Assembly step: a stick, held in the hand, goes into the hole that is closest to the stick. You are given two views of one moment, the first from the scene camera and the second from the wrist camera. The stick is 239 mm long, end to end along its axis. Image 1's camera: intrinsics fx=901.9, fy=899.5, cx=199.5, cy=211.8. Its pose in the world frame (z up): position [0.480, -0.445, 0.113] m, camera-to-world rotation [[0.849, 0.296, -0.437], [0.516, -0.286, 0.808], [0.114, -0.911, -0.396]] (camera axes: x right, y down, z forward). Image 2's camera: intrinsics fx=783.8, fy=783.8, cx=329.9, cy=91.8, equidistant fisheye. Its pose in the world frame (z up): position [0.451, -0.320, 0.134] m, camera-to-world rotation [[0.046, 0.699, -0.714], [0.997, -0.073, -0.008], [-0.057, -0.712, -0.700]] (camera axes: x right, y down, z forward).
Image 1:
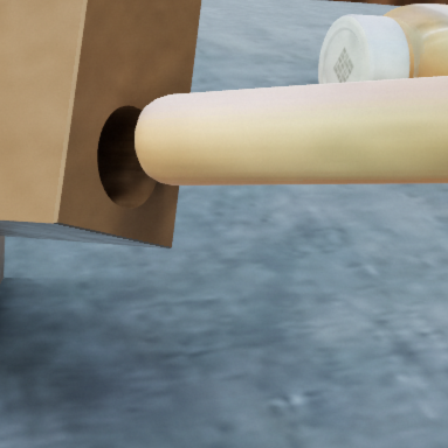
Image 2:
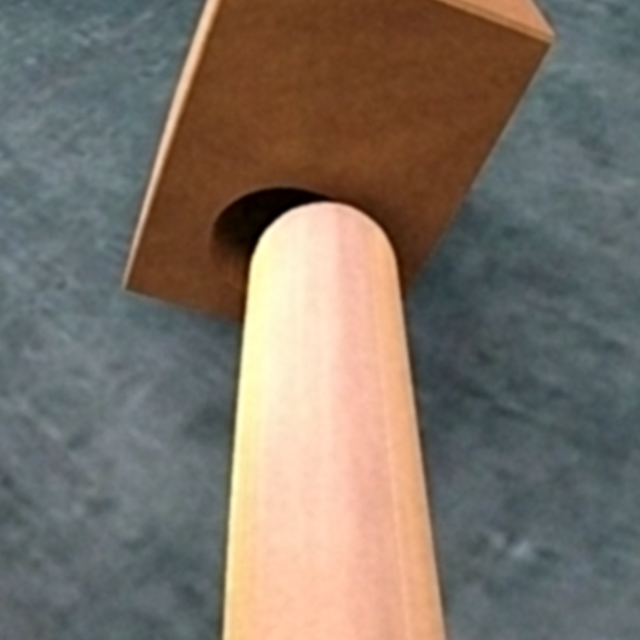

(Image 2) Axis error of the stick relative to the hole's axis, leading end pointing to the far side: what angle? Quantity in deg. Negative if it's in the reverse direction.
1

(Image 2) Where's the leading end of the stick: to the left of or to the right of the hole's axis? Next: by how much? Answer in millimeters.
4.0 mm right

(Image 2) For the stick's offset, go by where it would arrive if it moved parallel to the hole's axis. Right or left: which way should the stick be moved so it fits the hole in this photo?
left

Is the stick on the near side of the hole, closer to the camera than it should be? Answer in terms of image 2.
Yes

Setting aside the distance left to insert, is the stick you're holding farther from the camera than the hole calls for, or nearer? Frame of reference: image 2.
Nearer

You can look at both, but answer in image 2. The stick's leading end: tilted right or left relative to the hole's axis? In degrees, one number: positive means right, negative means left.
-1

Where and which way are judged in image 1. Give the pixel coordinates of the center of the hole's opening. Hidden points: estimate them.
[130, 157]

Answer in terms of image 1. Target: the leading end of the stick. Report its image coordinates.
[150, 141]

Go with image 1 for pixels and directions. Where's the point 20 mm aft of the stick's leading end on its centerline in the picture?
[254, 137]

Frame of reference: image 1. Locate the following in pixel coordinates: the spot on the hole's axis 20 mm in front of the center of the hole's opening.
[234, 158]

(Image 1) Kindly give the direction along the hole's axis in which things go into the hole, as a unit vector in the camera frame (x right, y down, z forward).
[-0.85, -0.04, 0.53]

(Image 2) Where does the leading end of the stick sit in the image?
[322, 242]

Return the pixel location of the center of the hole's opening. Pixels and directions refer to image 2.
[286, 249]

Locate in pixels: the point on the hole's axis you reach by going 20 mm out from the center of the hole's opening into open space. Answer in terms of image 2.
[283, 385]

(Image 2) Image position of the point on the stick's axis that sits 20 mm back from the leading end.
[330, 379]

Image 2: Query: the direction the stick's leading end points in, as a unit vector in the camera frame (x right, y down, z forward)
[-0.04, -0.46, 0.89]

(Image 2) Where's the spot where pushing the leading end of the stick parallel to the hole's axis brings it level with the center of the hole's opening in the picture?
[322, 234]

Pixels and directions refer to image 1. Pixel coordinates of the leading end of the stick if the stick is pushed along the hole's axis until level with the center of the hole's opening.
[142, 141]
